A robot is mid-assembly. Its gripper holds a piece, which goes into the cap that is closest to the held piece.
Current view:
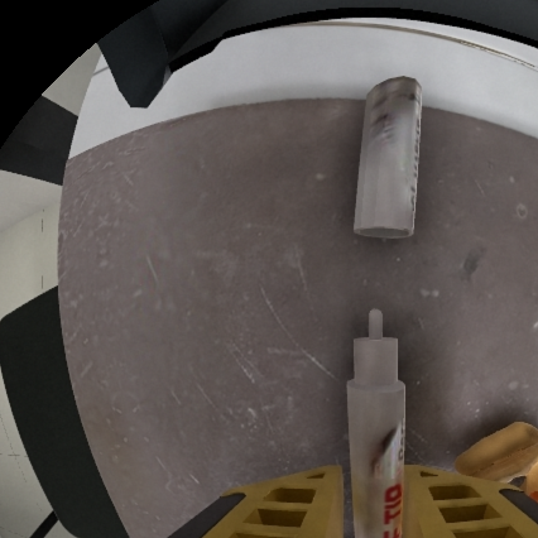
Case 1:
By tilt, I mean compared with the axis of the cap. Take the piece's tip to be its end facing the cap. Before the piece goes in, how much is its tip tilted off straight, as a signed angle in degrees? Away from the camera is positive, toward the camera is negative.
+4.1°
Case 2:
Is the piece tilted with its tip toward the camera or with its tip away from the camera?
It's tilted 4.1° with its tip away from the camera.
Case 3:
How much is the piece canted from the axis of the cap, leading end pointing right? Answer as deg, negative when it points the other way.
-5.4
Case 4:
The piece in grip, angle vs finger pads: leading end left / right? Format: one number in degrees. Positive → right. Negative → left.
-0.7
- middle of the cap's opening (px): (383, 232)
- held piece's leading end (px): (375, 308)
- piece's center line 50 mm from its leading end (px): (377, 487)
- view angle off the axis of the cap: 79.0°
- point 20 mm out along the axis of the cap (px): (376, 308)
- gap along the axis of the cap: 19.8 mm
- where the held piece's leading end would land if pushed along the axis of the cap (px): (382, 230)
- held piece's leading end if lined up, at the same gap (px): (376, 308)
